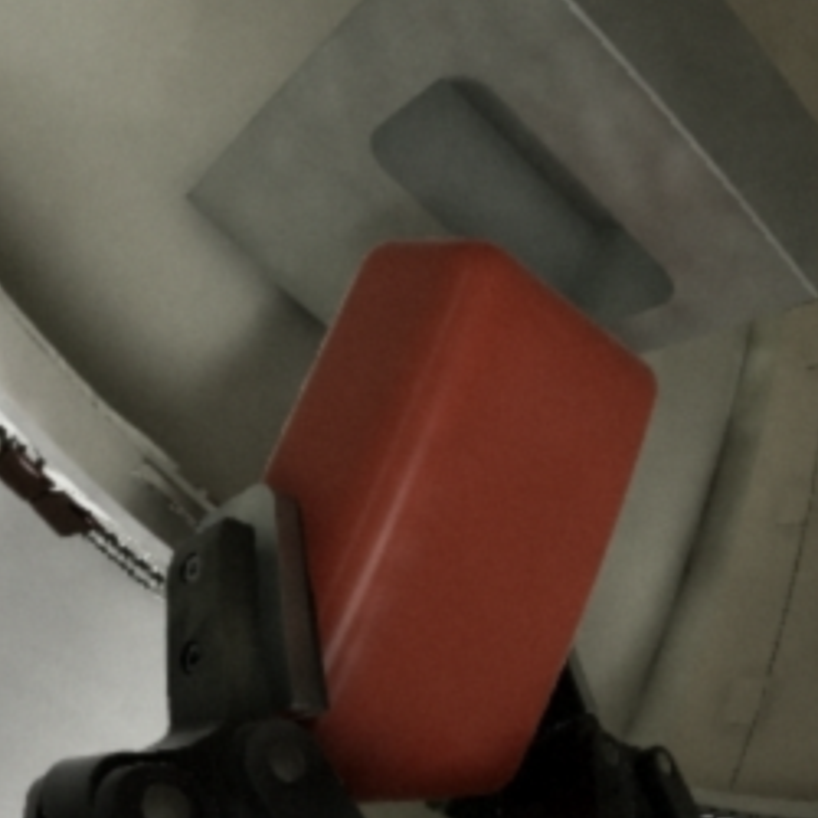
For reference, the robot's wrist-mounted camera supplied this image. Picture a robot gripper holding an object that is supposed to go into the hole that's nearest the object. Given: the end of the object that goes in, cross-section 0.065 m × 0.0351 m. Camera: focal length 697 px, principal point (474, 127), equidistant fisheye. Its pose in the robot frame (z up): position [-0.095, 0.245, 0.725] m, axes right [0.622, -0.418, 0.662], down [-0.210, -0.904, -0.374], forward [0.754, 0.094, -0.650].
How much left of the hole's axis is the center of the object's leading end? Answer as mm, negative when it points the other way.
-9
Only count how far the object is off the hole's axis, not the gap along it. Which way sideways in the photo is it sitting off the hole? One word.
right
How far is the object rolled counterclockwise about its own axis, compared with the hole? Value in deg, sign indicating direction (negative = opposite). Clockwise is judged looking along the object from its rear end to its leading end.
-13
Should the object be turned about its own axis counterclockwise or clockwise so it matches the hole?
Counterclockwise
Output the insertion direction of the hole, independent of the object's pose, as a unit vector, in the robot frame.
[0.90, 0.44, 0.00]
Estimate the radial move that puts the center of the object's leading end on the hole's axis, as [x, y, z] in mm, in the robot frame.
[-5.2, 10.4, 1.9]
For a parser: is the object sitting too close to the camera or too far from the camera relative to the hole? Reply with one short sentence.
It is too far from the camera.
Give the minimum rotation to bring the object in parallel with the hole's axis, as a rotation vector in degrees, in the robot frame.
[-6, 11, -13]
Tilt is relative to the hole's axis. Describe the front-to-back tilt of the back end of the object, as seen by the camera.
Leaning away from the camera
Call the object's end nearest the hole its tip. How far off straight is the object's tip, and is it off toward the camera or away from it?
18°, toward the camera
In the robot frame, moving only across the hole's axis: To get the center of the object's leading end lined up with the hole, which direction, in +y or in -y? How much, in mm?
+y, 10 mm
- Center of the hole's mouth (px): (521, 220)
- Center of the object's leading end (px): (531, 304)
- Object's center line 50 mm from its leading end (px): (438, 544)
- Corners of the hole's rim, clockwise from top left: (356, 143), (462, 59), (689, 296), (563, 337)
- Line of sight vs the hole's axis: 49°
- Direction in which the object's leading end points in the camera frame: [0.35, -0.80, 0.49]
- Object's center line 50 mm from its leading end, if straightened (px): (428, 531)
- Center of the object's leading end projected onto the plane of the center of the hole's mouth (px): (550, 260)
